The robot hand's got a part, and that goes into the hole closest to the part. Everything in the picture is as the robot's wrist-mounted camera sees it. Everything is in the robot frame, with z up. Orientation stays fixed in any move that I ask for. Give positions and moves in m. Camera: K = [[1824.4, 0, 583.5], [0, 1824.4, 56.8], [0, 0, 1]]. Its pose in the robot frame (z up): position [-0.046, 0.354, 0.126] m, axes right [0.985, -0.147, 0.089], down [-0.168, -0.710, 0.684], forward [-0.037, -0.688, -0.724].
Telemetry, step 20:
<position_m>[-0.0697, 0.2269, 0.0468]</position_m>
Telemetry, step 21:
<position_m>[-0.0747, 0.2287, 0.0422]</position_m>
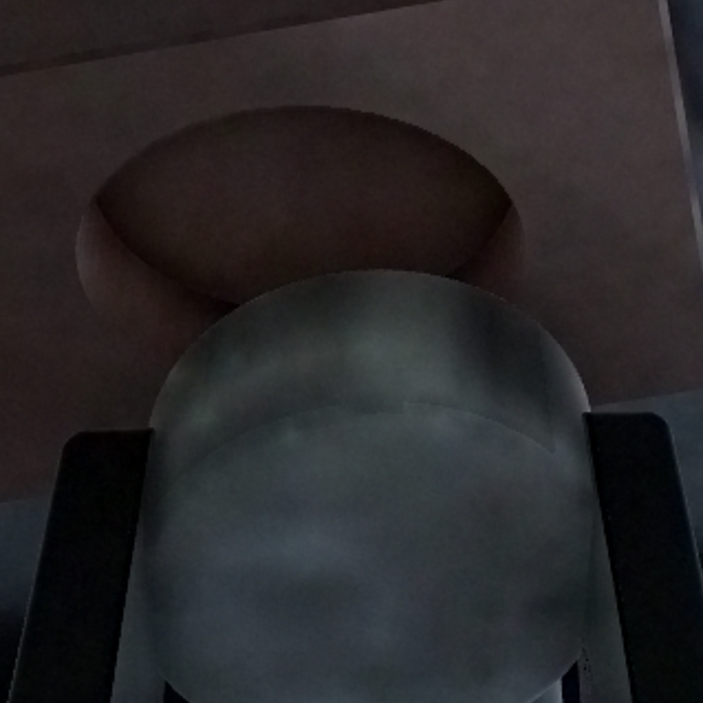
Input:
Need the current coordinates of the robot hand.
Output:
[-0.0747, 0.2287, 0.0422]
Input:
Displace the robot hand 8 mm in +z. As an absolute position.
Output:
[-0.0747, 0.2287, 0.0502]
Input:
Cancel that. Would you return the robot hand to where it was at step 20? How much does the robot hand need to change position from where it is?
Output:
[0.0050, -0.0018, 0.0046]
